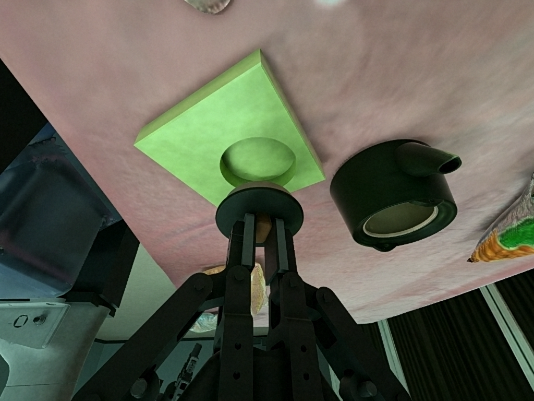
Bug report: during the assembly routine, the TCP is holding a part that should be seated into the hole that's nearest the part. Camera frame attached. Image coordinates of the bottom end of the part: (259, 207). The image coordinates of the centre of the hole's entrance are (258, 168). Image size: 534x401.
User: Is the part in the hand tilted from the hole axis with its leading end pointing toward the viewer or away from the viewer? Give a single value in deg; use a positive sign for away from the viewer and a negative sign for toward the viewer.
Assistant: 9.0
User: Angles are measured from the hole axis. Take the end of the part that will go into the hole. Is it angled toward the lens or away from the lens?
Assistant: Away from the lens
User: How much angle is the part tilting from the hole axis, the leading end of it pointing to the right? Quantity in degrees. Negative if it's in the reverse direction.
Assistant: 0.3
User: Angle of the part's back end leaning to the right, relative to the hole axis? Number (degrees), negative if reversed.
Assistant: -0.3
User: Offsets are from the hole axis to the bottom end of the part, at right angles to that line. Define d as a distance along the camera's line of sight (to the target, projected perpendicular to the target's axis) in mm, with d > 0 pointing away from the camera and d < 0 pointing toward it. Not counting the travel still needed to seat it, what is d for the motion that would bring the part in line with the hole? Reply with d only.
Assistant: -4.9
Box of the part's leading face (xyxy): [224, 180, 294, 229]
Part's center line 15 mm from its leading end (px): (260, 223)
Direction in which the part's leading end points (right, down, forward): [-0.03, -0.70, 0.72]
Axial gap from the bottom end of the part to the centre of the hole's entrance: 35.1 mm
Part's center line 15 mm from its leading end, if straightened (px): (260, 225)
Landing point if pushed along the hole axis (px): (258, 172)
